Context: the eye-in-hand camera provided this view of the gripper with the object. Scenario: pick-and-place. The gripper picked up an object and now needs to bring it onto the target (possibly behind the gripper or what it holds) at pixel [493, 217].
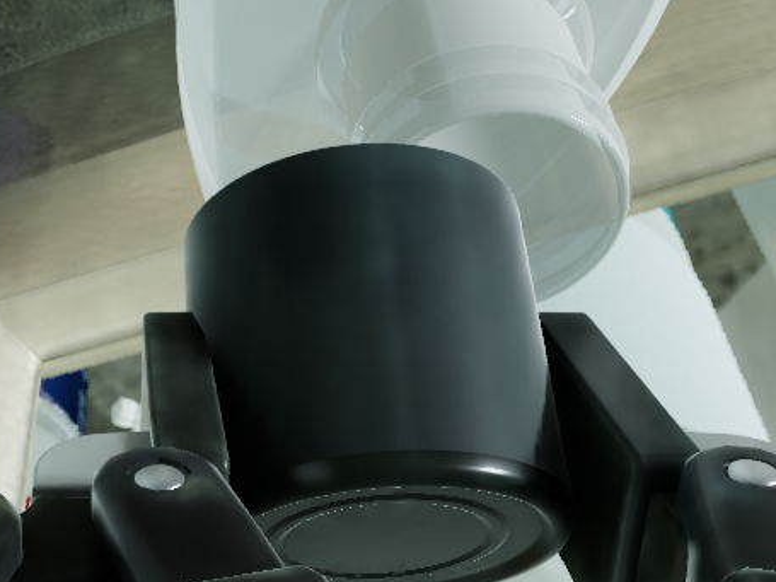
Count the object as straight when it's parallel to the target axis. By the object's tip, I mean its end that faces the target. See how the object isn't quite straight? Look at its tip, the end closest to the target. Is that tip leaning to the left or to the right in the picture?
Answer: Right
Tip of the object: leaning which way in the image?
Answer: Right
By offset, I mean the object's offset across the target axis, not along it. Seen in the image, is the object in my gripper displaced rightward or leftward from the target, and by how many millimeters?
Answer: Leftward, 18.3 mm
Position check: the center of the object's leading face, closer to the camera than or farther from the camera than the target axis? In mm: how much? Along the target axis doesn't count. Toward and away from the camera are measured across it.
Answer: Closer, 8.0 mm
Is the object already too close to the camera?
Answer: Yes
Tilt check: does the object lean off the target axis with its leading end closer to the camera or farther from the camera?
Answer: Closer
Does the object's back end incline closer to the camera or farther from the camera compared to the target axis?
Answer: Farther
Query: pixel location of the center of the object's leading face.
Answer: (347, 238)
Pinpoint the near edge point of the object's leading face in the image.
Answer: (316, 144)
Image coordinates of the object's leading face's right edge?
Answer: (518, 210)
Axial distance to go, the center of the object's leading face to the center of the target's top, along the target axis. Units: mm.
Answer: 8.1 mm
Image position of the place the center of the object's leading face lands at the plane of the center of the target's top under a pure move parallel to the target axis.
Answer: (342, 200)
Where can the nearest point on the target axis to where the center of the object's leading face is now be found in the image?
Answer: (504, 256)
